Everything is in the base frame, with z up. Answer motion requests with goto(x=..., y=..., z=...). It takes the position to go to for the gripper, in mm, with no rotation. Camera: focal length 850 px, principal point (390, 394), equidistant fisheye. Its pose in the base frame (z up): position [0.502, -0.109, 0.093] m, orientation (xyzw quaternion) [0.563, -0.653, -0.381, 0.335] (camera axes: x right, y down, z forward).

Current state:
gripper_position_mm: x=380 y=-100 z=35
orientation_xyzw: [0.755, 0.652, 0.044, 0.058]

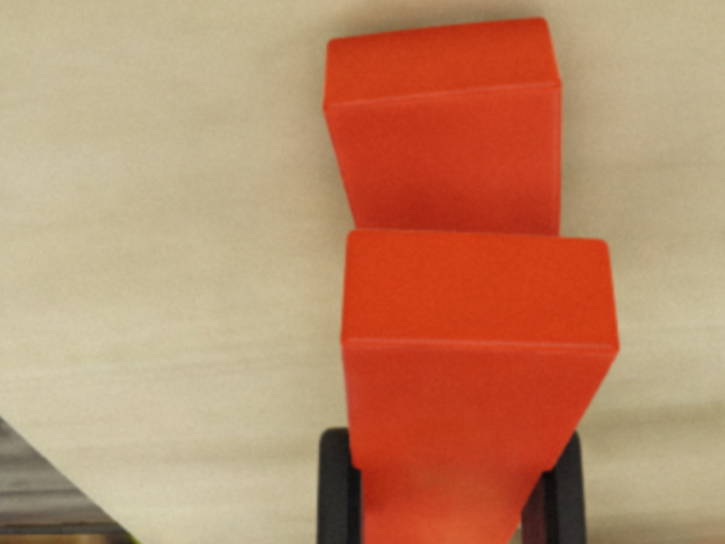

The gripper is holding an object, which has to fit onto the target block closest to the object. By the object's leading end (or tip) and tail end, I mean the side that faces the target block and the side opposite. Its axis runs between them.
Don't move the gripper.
goto(x=380, y=-100, z=35)

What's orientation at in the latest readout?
[0.755, 0.652, 0.044, 0.058]
